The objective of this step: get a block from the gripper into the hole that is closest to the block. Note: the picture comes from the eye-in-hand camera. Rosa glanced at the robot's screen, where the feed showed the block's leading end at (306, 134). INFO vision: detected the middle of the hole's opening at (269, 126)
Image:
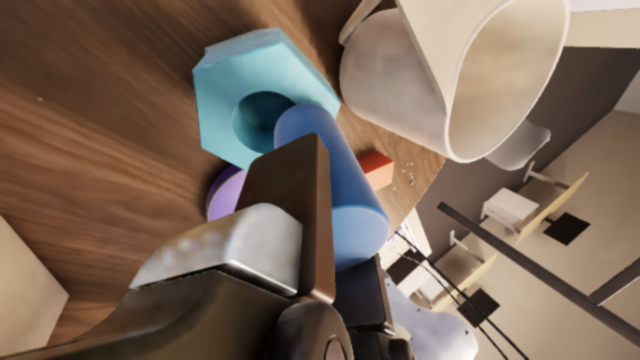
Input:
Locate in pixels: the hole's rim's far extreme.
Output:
(274, 154)
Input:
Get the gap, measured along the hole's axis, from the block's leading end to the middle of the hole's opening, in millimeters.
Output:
3.6 mm
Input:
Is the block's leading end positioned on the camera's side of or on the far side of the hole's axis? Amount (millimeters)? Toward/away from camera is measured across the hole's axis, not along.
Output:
Far side, 3.4 mm
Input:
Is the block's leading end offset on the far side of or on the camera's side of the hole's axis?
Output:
Far side
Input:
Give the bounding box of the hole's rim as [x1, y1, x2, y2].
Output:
[231, 90, 304, 154]
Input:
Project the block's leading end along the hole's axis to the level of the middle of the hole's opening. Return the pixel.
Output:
(305, 130)
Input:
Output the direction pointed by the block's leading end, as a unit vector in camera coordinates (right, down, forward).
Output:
[-0.18, -0.64, 0.75]
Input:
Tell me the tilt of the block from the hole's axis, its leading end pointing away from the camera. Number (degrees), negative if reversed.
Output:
4
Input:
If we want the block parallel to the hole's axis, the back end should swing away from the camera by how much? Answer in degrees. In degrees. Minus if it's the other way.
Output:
4
